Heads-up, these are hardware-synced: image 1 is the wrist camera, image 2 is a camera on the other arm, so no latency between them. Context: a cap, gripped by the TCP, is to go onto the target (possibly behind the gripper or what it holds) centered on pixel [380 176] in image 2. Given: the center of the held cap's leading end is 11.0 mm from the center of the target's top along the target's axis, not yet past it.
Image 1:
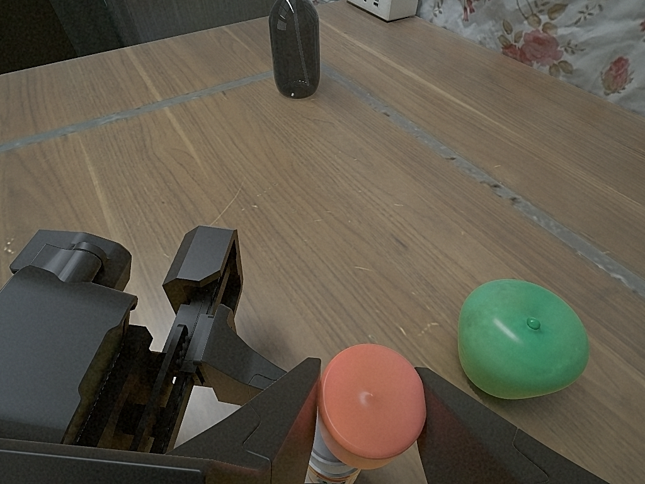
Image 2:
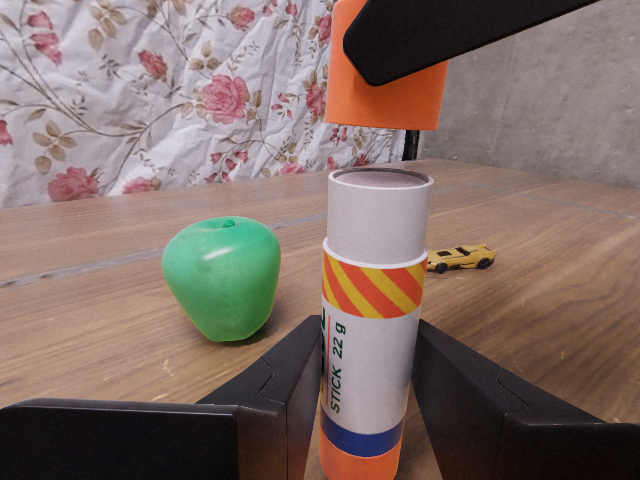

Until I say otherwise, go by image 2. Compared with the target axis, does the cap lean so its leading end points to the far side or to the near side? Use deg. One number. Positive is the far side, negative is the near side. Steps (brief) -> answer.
If it were straight, the cap would be seen about 87° from end-on
It's seen about 88° from end-on
Its top leans 88 - 87 = 1° to the far side, so its leading end points to the near side
So: -1
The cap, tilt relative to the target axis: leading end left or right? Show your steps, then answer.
Leading end at (379, 125)
10 mm back along its center line: (385, 80)
If it were straight, that would be at (383, 80)
The difference has a component of 1.9 px right
At about 4.29 px/mm, that's 1.9 / 4.29 = 0.4 mm
Its top leans asin(0.4 / 10) = 2° that way, so its leading end points left
So: Left
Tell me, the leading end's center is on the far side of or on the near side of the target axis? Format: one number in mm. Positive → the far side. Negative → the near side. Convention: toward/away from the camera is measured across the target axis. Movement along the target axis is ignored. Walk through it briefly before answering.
Image 2: leading end at (379, 125), target at (380, 176)
Image 1: leading end at (363, 415), target at (336, 422)
Let g be the gap along the axis, d the offset away from image 2's camera, and s the offset to the right in image 2
s ≈ -1.0 mm
In image 2 it looks 12.3 mm out along the axis: 0.98 g + 0.19 d = 12.3
In image 1 it looks 7.7 mm across the axis (right is positive): 1.0 d - 0.07 s = 7.7
Solving: g = 11.1 mm, d = 7.6 mm
So: 7.6
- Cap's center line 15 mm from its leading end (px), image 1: (368, 404)
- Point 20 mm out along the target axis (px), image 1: (338, 405)
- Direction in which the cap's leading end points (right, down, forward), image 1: [0.00, 0.60, 0.80]
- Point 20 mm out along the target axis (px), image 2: (387, 84)
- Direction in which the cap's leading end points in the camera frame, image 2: [-0.06, 0.93, 0.36]
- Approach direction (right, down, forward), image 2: [-0.02, 0.93, 0.37]
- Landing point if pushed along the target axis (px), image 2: (376, 170)
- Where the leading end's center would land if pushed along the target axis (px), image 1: (360, 424)
